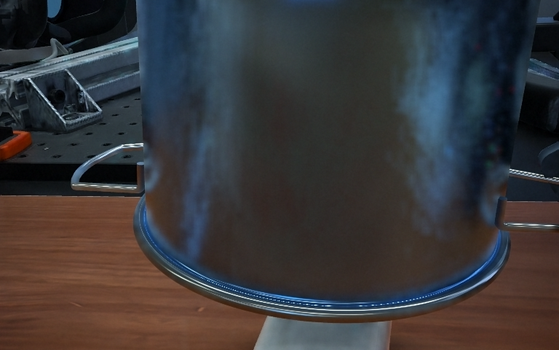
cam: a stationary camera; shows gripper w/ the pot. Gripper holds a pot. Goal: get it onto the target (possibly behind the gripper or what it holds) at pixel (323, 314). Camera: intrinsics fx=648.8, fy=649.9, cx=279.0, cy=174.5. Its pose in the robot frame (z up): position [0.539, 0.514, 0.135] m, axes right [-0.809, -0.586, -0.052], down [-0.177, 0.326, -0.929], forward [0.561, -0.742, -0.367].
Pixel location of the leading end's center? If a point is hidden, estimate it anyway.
(318, 218)
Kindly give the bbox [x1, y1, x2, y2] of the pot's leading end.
[133, 154, 509, 325]
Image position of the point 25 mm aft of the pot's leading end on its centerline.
(324, 130)
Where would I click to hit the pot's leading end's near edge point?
(321, 328)
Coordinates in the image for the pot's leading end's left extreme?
(137, 210)
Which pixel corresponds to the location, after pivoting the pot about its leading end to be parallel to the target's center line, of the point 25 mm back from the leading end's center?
(315, 130)
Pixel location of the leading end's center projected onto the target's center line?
(319, 207)
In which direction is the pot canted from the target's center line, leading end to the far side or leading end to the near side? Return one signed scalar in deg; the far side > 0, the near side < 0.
1
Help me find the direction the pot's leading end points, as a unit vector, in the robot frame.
[0.08, 0.03, -1.00]
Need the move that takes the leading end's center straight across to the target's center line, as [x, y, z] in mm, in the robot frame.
[3.5, -5.9, 0.0]
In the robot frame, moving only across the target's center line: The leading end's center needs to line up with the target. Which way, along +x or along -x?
+x
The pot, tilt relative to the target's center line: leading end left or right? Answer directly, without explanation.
left
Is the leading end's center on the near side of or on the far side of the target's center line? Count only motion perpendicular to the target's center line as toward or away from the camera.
near side
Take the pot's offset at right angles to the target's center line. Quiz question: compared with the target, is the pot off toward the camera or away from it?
Toward it
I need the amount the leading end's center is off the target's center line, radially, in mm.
6.8
